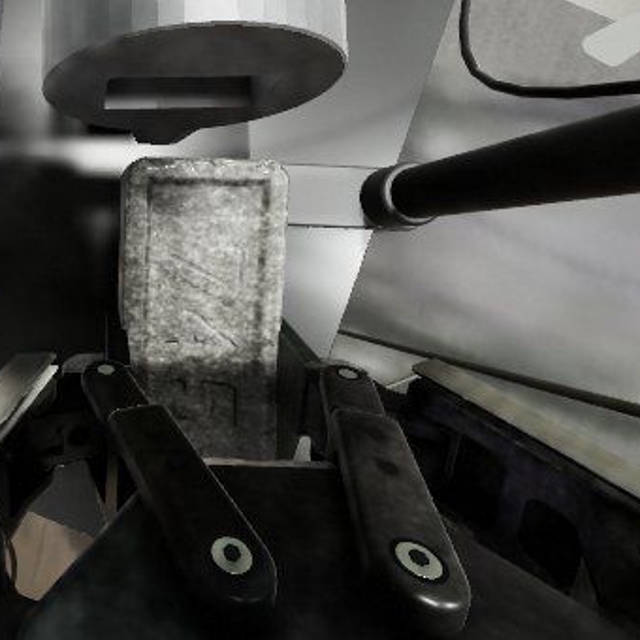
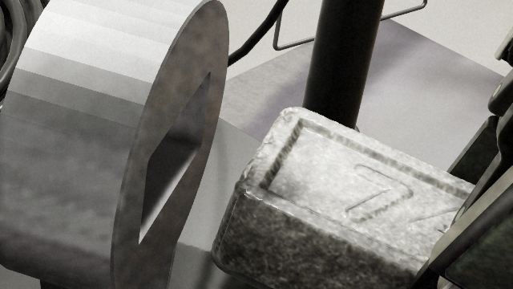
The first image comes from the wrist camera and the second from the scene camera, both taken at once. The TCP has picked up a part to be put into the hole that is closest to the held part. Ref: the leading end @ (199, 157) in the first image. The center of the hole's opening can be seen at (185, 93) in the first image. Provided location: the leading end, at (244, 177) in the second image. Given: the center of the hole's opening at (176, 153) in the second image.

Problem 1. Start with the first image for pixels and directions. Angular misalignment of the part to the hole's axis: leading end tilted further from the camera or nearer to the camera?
nearer

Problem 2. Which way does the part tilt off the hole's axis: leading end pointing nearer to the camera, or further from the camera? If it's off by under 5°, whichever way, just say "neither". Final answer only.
nearer

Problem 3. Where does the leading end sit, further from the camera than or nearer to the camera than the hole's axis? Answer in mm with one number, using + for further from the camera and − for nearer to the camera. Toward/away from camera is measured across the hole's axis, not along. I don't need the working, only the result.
6

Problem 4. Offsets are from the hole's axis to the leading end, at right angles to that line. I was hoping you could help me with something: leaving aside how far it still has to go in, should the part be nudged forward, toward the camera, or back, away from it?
forward

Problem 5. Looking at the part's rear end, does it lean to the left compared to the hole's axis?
yes

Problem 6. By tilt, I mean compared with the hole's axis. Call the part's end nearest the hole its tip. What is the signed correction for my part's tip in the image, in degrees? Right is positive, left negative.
-3.4°

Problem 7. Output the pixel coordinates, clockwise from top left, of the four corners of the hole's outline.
(105, 78), (284, 75), (251, 106), (103, 109)

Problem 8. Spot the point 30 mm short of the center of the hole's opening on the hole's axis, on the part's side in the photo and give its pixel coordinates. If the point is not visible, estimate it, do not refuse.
(188, 185)

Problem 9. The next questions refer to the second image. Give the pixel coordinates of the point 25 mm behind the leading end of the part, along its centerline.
(322, 212)

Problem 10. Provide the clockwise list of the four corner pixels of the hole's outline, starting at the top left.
(211, 67), (201, 145), (138, 245), (146, 162)

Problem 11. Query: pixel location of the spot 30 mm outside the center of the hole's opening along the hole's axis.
(275, 182)

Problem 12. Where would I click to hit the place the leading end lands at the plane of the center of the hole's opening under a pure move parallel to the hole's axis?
(180, 158)

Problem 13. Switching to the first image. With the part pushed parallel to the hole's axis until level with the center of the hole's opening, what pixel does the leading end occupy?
(197, 98)

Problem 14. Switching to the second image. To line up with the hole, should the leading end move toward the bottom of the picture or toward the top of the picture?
up

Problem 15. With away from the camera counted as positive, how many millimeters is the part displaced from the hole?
7 mm

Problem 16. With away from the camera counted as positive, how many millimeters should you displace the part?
-7 mm
